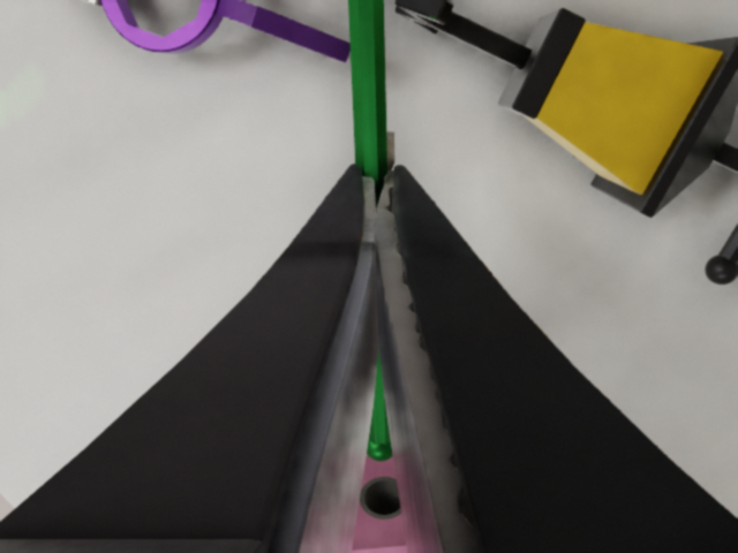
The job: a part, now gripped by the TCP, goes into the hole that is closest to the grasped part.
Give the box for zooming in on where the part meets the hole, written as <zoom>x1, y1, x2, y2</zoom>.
<zoom>290, 330, 510, 550</zoom>
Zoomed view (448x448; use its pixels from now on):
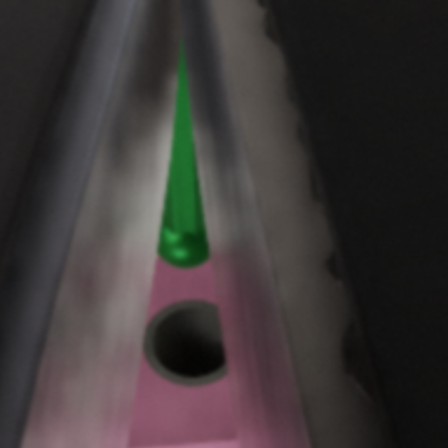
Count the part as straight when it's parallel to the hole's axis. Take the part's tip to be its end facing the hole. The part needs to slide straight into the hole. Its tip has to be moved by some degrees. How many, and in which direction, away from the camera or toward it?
9.6 degrees, away from the camera.
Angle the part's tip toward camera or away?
away
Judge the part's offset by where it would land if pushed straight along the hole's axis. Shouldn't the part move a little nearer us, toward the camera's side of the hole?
Yes
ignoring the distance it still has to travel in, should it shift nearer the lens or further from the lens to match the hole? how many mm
nearer the lens, 2.8 mm
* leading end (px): (186, 259)
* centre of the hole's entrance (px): (192, 341)
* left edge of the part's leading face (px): (155, 260)
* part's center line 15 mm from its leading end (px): (181, 102)
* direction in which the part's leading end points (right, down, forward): [0.03, 0.89, 0.46]
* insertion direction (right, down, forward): [0.04, 0.80, 0.60]
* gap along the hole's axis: 6.7 mm
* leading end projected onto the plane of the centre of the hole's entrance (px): (188, 312)
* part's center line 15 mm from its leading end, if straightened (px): (180, 125)
